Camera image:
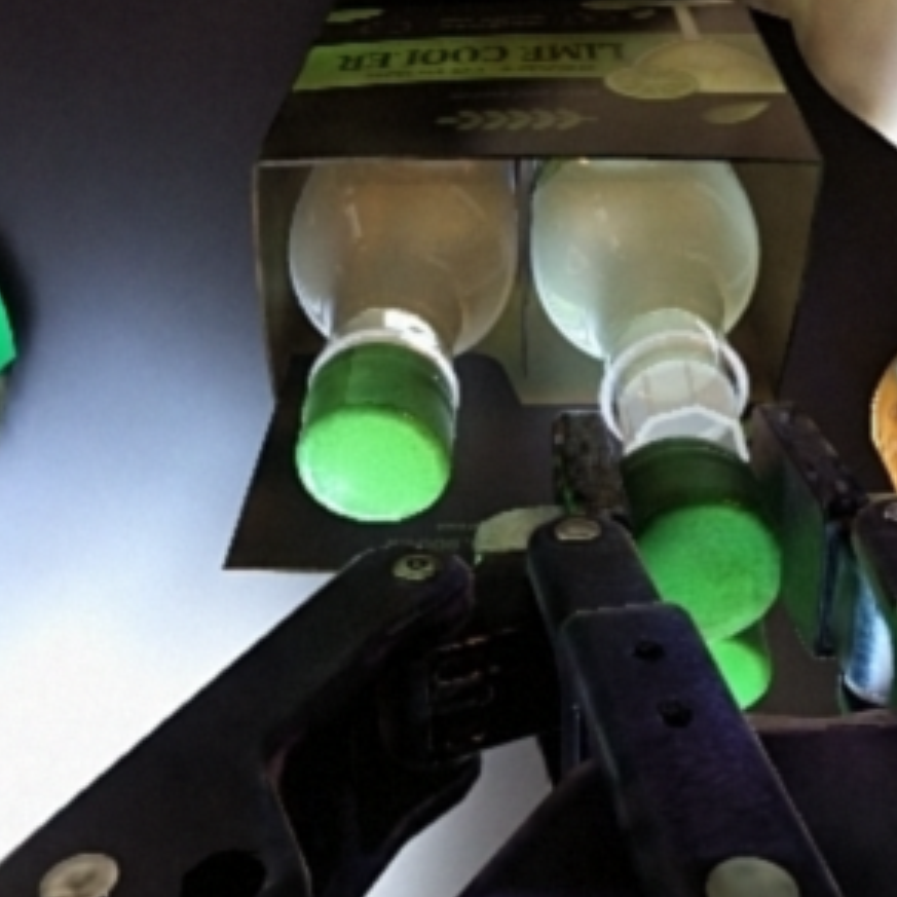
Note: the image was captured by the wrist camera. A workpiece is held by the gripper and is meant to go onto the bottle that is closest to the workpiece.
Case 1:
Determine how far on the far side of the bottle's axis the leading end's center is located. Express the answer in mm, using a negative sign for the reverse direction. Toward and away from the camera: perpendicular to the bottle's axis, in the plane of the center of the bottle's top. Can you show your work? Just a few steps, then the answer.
Leading end at [677, 512], bottle at [686, 455]
Gap along the axis ≈ 16.8 mm
Pushed straight on, it lands at [664, 444]
Its miss has a component of 15.0 px to the near side
Scale that way ≈ 4.77 px/mm
Offset = 15.0 / 4.77 = 3.1 mm
=> -3.1
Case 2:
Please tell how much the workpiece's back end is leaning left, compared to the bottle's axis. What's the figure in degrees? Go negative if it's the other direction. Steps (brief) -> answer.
Leading end at [677, 512]
10 mm back along its center line: [689, 545]
If it were straight, that would be at [685, 557]
The difference has a component of 5.9 px right
At about 6.97 px/mm, that's 5.9 / 6.97 = 0.8 mm
Its back end leans asin(0.8 / 10) = 5° that way, so its leading end points left
=> -5
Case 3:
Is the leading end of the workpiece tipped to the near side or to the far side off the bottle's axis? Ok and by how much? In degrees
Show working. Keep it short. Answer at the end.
Leading end at [677, 512]
10 mm back along its center line: [689, 545]
If it were straight, that would be at [685, 557]
The difference has a component of 10.3 px to the near side
At about 5.08 px/mm, that's 10.3 / 5.08 = 2.0 mm
Its back end leans asin(2.0 / 10) = 12° that way, so its leading end points to the far side
=> 12° to the far side
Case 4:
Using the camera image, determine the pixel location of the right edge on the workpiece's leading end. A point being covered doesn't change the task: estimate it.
[760, 492]
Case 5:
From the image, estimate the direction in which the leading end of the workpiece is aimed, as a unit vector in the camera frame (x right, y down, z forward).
[-0.06, -0.39, 0.92]
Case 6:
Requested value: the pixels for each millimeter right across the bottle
6.1
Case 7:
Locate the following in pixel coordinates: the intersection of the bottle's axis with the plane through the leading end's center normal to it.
[701, 523]
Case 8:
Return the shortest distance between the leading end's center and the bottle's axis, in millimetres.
4.5
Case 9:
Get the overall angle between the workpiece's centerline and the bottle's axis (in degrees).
13
